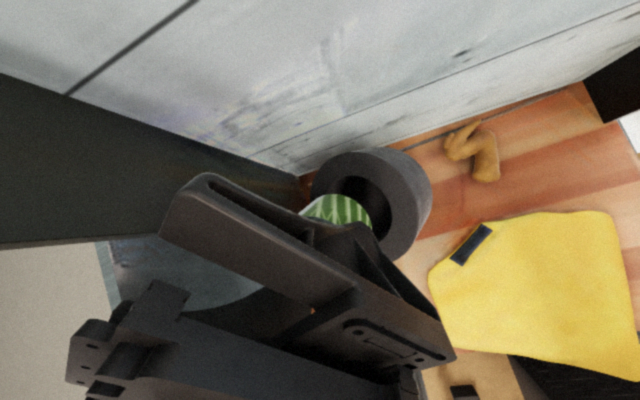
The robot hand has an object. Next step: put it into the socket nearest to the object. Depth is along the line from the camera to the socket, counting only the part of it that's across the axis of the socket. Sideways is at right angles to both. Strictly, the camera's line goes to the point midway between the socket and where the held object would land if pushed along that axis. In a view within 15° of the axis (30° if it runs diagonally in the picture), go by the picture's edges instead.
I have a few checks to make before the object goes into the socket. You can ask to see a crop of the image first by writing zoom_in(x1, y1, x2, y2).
zoom_in(260, 130, 420, 290)
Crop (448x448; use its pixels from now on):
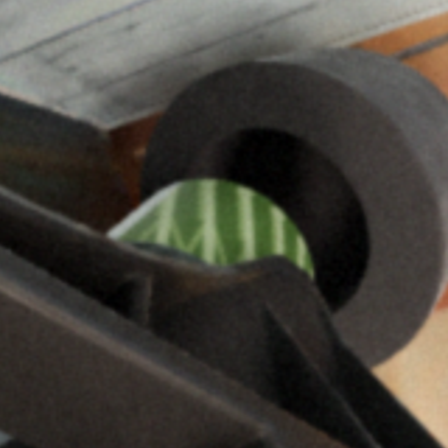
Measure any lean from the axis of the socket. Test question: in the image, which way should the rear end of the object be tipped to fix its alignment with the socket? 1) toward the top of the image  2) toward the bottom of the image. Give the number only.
1
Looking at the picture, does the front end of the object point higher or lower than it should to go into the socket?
higher
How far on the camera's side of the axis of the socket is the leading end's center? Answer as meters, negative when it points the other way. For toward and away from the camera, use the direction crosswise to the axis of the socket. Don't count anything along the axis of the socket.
-0.017
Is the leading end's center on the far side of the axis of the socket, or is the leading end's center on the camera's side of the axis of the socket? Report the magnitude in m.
0.017 m to the far side
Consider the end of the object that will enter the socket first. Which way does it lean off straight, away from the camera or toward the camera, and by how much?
Away from the camera, 13.0°
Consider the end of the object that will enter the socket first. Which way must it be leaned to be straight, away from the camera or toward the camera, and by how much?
Toward the camera, 13.0°
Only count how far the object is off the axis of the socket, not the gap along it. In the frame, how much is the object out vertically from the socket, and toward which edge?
2 mm, toward the bottom edge
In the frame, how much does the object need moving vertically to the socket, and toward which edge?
2 mm, toward the top edge
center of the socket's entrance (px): (264, 230)
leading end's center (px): (214, 271)
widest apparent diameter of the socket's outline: 211 px
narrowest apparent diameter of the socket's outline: 172 px
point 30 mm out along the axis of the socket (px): (216, 263)
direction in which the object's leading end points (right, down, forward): [0.35, -0.31, 0.88]
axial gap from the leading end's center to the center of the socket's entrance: 0.014 m
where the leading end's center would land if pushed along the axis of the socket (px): (235, 256)
